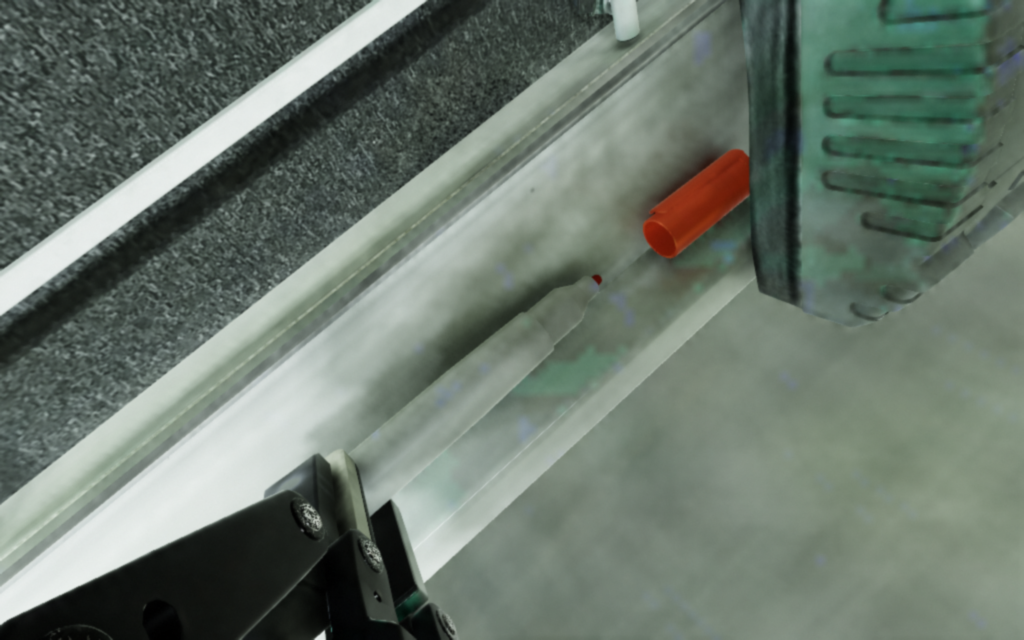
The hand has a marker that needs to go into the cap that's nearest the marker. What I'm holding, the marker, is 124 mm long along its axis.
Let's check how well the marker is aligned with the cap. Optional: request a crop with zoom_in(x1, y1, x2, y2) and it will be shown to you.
zoom_in(480, 140, 700, 360)
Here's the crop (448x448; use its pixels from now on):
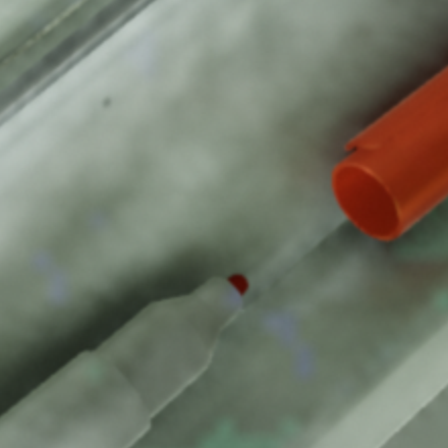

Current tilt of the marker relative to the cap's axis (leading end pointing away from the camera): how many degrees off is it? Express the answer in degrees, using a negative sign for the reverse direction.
6.2

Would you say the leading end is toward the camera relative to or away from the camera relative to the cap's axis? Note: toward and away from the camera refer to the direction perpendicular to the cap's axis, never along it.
away

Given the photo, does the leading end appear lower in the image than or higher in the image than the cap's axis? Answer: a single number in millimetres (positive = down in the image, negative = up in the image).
-2.4

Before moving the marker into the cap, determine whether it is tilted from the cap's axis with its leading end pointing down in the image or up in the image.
up

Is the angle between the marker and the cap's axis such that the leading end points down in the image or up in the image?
up

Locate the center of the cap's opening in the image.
[366, 201]

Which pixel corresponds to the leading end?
[244, 279]

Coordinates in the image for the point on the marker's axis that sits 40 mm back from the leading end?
[69, 430]

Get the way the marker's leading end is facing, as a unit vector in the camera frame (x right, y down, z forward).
[0.73, -0.61, 0.31]

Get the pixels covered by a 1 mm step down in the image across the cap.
5.9

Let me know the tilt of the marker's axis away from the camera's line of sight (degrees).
60.8°

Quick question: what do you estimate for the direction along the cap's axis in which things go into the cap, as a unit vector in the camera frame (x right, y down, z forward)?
[0.78, -0.59, 0.21]

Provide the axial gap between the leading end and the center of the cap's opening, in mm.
25.0 mm

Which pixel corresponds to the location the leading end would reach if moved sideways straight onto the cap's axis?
[257, 287]

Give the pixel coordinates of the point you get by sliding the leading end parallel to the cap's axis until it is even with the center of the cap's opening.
[351, 195]
